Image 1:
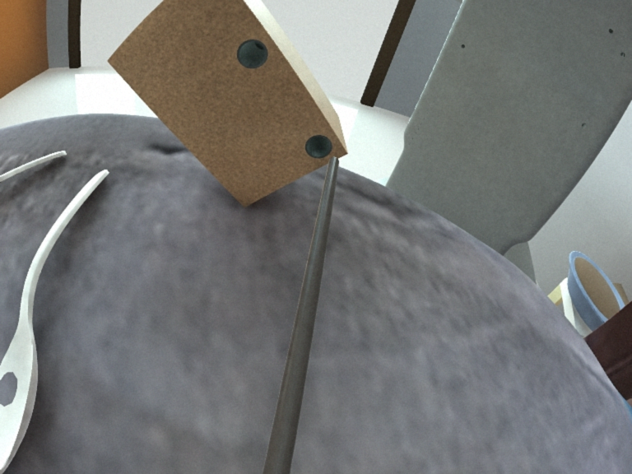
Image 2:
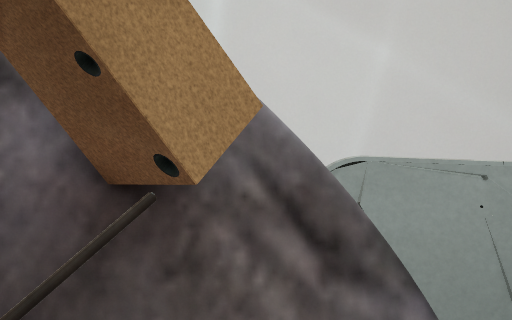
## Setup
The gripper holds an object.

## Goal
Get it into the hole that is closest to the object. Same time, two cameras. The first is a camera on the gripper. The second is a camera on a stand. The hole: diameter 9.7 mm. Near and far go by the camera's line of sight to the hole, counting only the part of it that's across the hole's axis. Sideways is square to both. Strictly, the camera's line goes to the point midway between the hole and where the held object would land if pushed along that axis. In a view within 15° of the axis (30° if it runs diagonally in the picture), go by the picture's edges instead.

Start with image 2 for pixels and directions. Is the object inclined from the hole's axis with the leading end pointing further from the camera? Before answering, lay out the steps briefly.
If it were straight, the object would be seen about 66° from end-on
It's seen about 72° from end-on
Its rear end leans 72 - 66 = 6° further from the camera, so its leading end points nearer to the camera
So: No
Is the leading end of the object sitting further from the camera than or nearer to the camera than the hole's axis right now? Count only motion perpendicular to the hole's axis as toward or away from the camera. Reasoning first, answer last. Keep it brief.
Image 2: leading end at (154, 195), hole at (166, 165)
Image 1: leading end at (334, 160), hole at (318, 147)
Let g be the gap along the axis, d the offset away from image 2's camera, and s the offset to the right in image 2
s ≈ 3.6 mm
In image 2 it looks 10.7 mm out along the axis: 0.9 g + 0.43 d = 10.7
In image 1 it looks 5.6 mm across the axis (right is positive): -0.62 d + 0.79 s = 5.6
Solving: g = 14.0 mm, d = -4.4 mm
So: Nearer
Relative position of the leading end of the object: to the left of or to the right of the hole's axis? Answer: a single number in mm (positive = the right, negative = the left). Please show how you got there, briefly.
Leading end at (154, 195), hole at (166, 165)
Gap along the axis ≈ 13.9 mm
Pushed straight in, it lands at (177, 168)
Its miss has a component of 10.1 px to the right
Scale that way ≈ 2.79 px/mm
Offset = 10.1 / 2.79 = 3.6 mm
So: 3.6
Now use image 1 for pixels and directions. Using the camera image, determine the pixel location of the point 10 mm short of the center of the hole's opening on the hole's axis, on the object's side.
(319, 158)
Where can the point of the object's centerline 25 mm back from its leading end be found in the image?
(327, 200)
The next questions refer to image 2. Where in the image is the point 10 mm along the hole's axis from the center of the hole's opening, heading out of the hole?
(149, 184)
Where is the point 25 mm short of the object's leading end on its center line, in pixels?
(101, 240)
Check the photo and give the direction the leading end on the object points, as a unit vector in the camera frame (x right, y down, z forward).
[0.69, -0.61, 0.39]
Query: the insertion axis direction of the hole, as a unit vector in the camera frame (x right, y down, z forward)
[0.56, -0.68, 0.47]
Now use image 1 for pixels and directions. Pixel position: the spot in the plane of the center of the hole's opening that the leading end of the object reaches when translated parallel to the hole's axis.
(331, 143)
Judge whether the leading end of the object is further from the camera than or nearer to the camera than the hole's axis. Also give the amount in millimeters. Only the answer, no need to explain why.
Nearer, 1.0 mm
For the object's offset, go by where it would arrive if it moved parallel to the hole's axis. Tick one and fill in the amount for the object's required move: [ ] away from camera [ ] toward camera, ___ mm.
Away from camera, 1.0 mm
